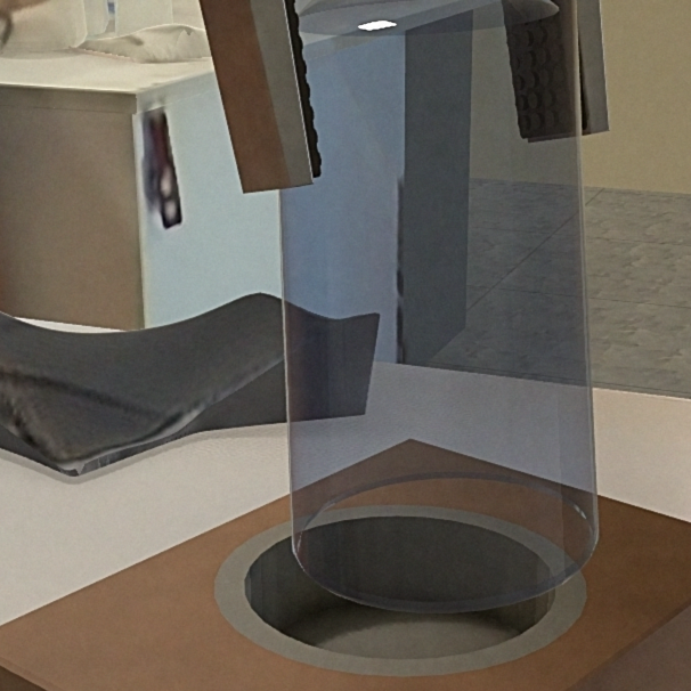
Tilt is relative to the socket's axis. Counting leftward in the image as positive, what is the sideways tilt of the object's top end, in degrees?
3°

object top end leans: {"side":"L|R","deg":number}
{"side":"L","deg":3}

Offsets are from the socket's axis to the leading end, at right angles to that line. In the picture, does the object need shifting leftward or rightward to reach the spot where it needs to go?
It needs shifting leftward.

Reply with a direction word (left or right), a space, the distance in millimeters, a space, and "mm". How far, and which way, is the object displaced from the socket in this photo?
right 9.1 mm

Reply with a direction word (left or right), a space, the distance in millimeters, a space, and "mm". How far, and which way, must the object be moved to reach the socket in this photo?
left 9.1 mm

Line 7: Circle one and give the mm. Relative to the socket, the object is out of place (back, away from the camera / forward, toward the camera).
Back, away from the camera, 4.3 mm

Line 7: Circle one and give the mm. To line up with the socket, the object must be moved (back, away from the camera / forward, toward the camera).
Forward, toward the camera, 4.3 mm
